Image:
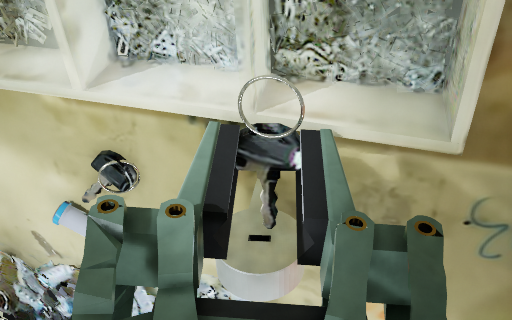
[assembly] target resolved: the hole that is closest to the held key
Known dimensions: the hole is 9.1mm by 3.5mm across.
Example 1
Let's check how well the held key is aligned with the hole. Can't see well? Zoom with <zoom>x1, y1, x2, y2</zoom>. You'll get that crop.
<zoom>230, 160, 330, 260</zoom>
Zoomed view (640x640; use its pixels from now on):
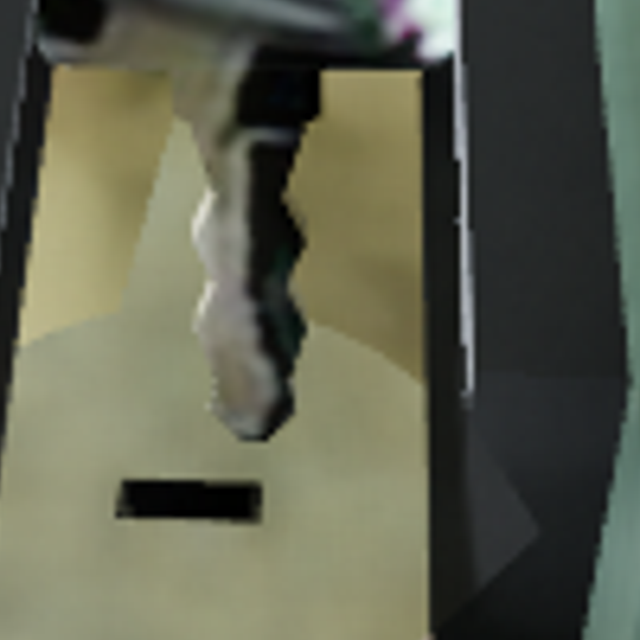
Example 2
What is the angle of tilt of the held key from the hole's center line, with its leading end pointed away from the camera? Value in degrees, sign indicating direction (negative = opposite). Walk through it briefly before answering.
If it were straight, the held key would be seen about 45° from end-on
It's seen about 43° from end-on
Its rear end leans 45 - 43 = 2° toward the camera, so its leading end points away from the camera
Answer: 2
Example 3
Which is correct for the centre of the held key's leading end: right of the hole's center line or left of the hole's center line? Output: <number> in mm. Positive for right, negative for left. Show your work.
Leading end at [254, 431], hole at [189, 500]
Gap along the axis ≈ 9.3 mm
Pushed straight in, it lands at [255, 524]
Its miss has a component of 65.0 px right
Scale that way ≈ 13.8 px/mm
Offset = 65.0 / 13.8 = 4.7 mm
Answer: 4.7
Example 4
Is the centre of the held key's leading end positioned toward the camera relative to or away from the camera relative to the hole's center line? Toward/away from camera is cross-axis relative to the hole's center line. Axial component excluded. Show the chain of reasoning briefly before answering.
Leading end at [254, 431], hole at [189, 500]
Gap along the axis ≈ 9.3 mm
Pushed straight in, it lands at [255, 524]
Its miss has a component of 25.2 px toward the camera
Scale that way ≈ 10.11 px/mm
Offset = 25.2 / 10.11 = 2.5 mm
Answer: Toward
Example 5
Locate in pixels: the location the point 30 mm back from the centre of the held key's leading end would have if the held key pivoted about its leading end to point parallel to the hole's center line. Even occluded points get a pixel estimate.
[251, 97]
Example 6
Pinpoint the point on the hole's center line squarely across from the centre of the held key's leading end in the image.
[187, 407]
